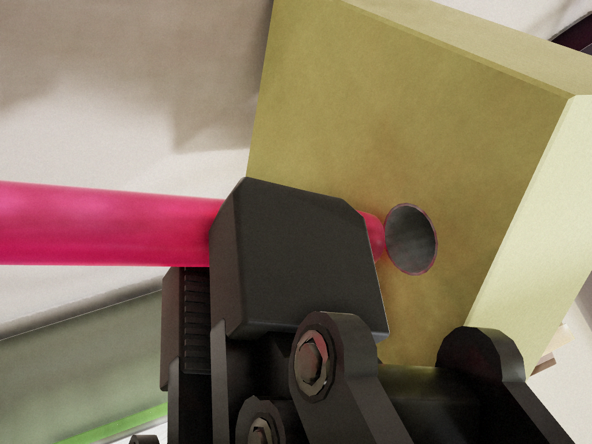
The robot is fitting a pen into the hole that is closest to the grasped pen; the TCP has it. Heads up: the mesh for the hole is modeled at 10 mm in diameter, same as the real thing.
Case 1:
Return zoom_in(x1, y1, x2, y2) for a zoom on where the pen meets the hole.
zoom_in(310, 180, 470, 340)
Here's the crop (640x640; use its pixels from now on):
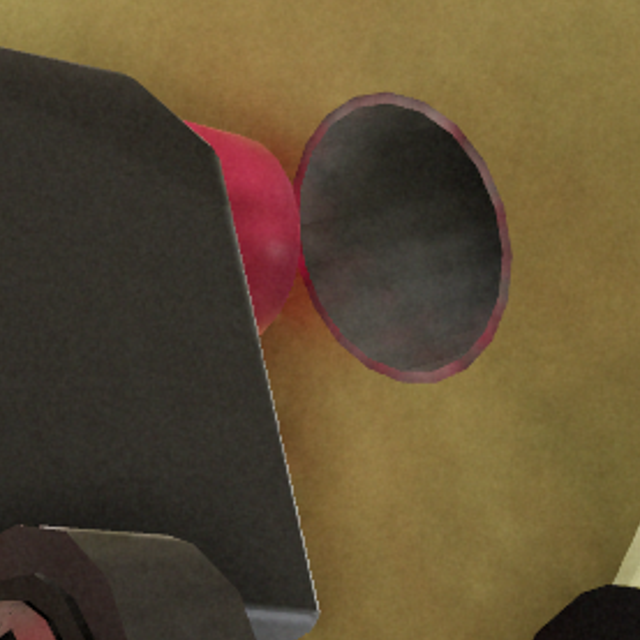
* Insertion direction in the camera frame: [0.82, -0.15, 0.56]
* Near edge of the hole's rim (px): [497, 215]
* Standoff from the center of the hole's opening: 1 mm
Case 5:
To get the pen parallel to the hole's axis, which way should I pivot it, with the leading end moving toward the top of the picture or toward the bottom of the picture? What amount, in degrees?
12 degrees up
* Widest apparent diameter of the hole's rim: 271 px
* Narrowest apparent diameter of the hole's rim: 195 px
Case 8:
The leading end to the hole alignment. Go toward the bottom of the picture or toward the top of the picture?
Down
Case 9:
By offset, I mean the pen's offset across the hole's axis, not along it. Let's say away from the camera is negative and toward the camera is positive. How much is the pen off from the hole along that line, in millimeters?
-6 mm
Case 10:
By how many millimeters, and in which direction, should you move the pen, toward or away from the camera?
6 mm toward the camera
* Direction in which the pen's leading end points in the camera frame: [0.84, 0.05, 0.54]
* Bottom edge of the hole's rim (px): [428, 372]
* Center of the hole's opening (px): [395, 238]
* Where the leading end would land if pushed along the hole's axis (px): [276, 236]
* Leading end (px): [254, 241]
